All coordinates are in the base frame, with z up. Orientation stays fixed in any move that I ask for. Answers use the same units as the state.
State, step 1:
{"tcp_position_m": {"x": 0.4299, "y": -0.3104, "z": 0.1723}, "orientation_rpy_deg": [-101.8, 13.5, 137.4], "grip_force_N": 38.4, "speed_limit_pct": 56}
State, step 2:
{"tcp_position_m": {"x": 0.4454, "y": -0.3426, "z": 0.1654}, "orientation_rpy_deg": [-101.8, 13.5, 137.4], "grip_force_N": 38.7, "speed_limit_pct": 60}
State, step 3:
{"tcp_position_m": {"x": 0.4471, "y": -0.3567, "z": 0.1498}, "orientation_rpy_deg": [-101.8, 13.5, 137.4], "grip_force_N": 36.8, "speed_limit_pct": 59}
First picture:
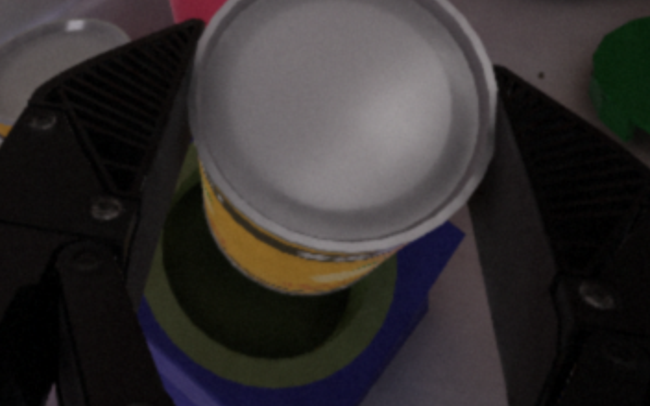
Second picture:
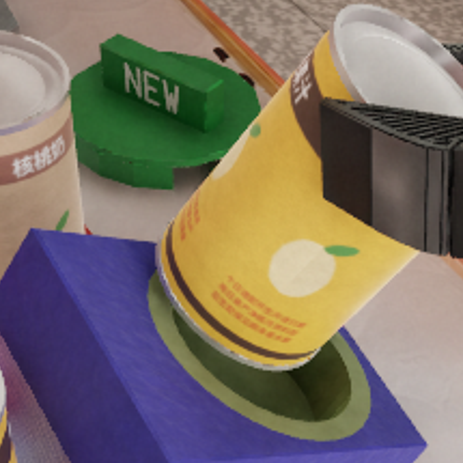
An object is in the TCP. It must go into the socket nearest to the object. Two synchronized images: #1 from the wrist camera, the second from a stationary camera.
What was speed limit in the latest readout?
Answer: 59%
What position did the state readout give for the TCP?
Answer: {"x": 0.4471, "y": -0.3567, "z": 0.1498}
